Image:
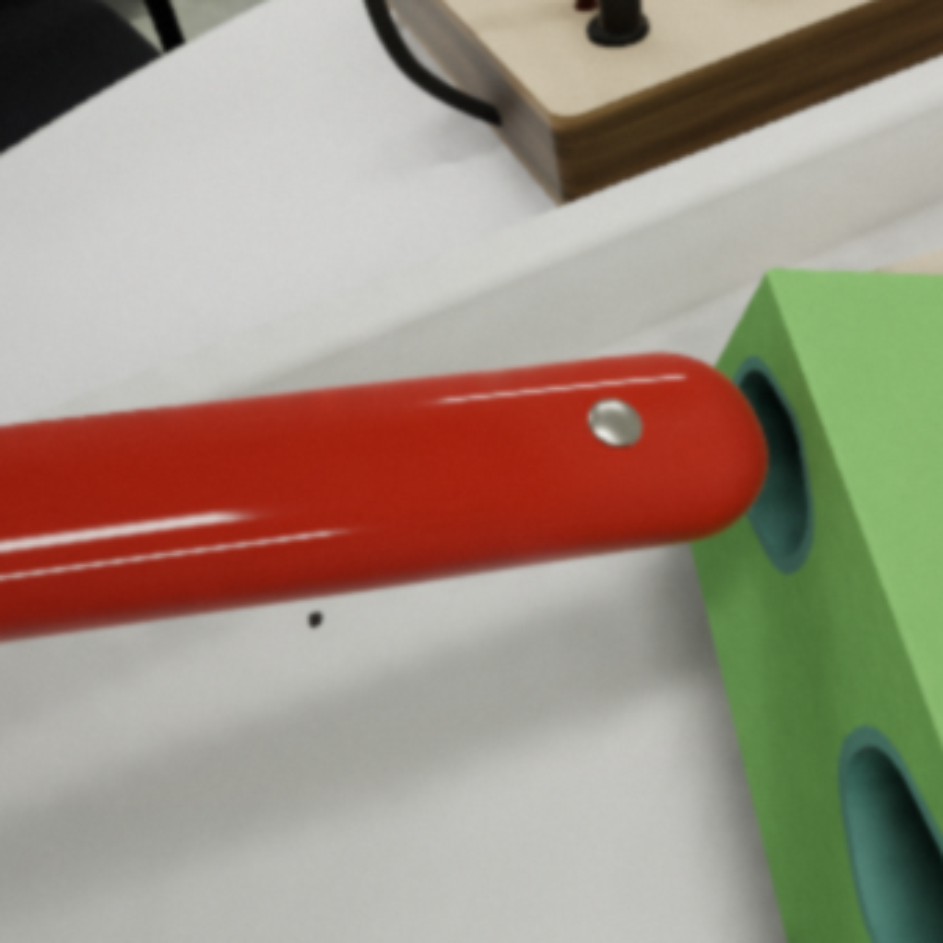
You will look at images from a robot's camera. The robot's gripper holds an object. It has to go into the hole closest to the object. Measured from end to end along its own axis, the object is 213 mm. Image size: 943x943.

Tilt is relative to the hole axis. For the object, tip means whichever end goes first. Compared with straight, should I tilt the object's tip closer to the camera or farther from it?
Closer to the camera.

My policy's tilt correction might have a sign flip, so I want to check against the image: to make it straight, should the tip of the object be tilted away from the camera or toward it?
The tip should be tilted toward the camera.

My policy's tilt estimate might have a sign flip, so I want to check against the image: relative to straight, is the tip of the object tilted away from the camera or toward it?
The tip is tilted away from the camera.

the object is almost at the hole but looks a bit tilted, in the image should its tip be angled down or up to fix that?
its tip should be angled down.

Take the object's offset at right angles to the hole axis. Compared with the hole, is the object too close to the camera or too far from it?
Too close

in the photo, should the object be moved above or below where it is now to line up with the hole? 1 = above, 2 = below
2

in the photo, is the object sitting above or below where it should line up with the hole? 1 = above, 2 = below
1
